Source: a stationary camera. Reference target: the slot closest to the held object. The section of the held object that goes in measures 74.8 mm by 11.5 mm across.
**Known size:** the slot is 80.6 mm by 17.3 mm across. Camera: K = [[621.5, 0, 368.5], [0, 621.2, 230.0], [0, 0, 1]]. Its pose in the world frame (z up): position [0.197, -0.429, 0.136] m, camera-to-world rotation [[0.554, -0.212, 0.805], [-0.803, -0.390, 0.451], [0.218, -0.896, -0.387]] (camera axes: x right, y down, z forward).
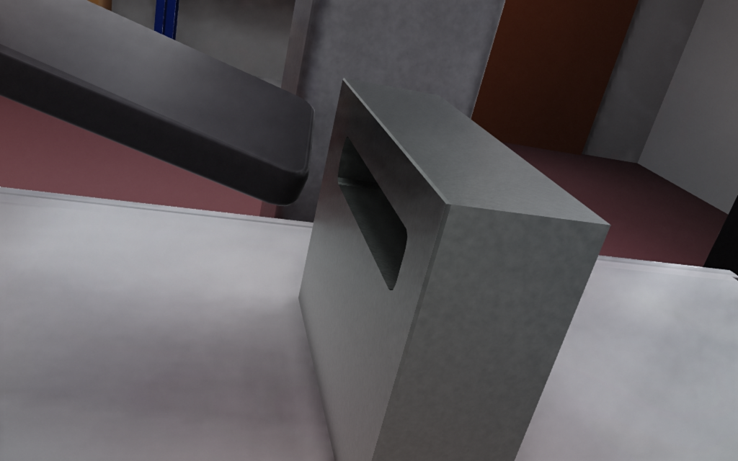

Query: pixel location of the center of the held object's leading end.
[308, 151]
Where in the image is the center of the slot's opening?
[365, 200]
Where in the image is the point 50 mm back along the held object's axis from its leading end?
[155, 85]
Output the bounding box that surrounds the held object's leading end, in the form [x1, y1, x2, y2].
[296, 107, 317, 209]
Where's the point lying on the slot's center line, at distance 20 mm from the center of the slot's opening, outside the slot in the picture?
[298, 192]
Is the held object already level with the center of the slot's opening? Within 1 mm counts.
no
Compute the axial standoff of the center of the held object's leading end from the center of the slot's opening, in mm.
15 mm
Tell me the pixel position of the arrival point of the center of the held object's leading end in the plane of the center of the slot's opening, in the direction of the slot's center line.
[353, 158]
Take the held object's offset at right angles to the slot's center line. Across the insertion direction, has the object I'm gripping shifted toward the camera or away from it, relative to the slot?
It has shifted away from the camera.
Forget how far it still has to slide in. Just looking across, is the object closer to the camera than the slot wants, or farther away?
farther away
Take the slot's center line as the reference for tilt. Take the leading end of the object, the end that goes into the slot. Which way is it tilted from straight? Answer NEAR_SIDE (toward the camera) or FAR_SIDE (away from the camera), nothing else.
NEAR_SIDE
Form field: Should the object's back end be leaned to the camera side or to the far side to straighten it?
The back end should be leaned 3° to the camera side.
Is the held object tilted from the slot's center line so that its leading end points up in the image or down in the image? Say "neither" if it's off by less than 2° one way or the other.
down
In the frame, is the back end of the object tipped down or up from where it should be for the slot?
up
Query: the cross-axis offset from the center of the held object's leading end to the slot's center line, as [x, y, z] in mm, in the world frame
[-16.1, -17.6, -5.1]
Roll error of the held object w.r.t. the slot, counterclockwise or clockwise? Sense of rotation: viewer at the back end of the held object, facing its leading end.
clockwise
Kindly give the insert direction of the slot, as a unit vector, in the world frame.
[0.74, -0.68, 0.00]
